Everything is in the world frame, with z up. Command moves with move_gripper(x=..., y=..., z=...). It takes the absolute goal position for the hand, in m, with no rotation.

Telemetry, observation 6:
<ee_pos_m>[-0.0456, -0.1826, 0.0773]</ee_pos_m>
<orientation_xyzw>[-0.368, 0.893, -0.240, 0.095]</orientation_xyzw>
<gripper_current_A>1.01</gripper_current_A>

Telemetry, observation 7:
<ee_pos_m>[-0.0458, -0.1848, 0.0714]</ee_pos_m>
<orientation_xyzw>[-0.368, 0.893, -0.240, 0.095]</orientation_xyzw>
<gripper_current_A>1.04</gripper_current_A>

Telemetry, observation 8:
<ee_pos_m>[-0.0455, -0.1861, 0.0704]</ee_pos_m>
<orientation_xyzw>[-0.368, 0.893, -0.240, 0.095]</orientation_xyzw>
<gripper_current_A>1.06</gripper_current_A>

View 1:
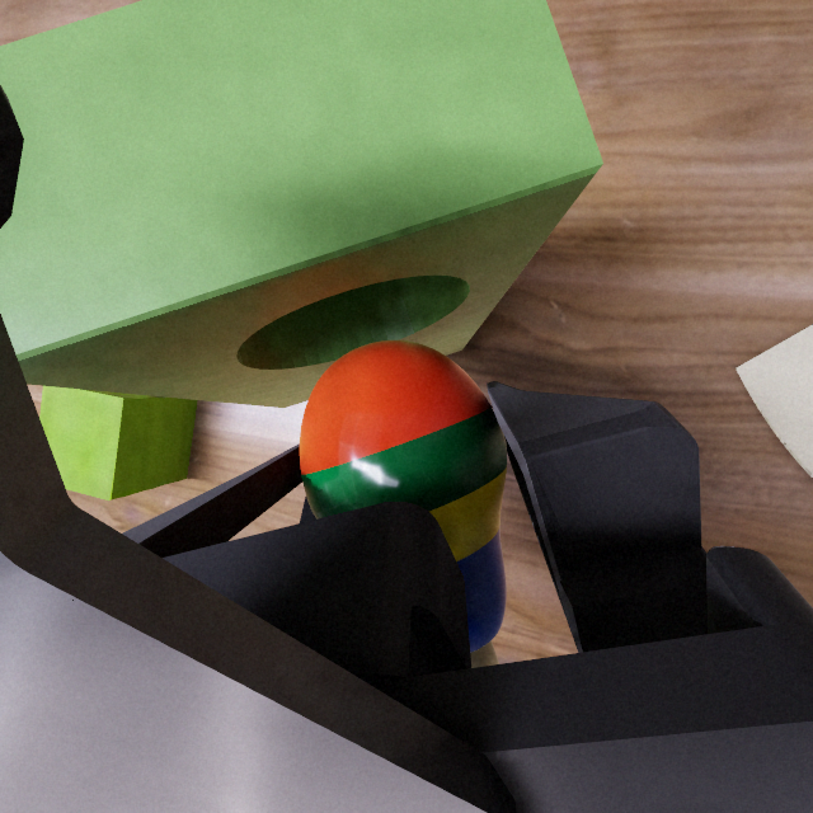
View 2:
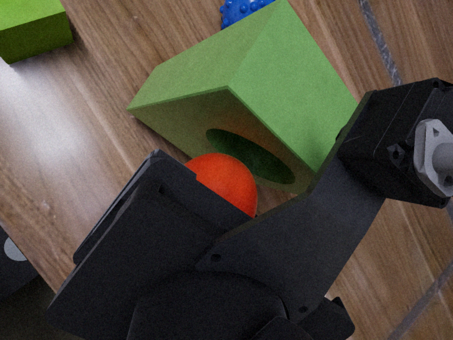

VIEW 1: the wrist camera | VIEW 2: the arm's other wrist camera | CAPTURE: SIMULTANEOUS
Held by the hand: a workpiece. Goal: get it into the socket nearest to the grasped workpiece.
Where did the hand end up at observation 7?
[-0.0458, -0.1848, 0.0714]
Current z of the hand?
0.0704
